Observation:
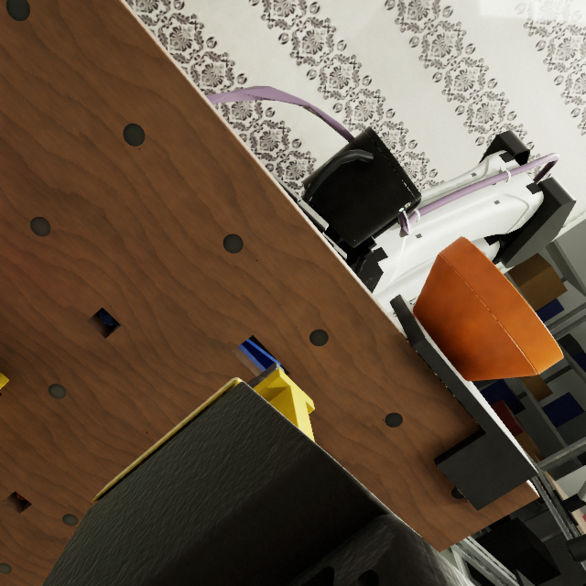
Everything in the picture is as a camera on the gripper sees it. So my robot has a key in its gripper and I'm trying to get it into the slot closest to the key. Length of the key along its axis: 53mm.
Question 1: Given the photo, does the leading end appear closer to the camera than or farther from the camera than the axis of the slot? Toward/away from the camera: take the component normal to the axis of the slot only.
Closer
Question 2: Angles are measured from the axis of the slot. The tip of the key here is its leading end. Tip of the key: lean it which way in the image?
Right
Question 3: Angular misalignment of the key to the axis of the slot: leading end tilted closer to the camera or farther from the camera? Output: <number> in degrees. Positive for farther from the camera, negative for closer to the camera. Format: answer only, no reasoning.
1.9
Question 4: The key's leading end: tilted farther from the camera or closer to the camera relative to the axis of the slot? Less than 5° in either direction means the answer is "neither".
neither
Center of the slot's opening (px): [261, 362]
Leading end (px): [259, 382]
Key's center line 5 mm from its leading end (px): [259, 391]
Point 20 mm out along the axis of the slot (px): [255, 397]
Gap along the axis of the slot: 16.6 mm
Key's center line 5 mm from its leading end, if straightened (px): [257, 392]
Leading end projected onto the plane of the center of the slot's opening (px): [263, 354]
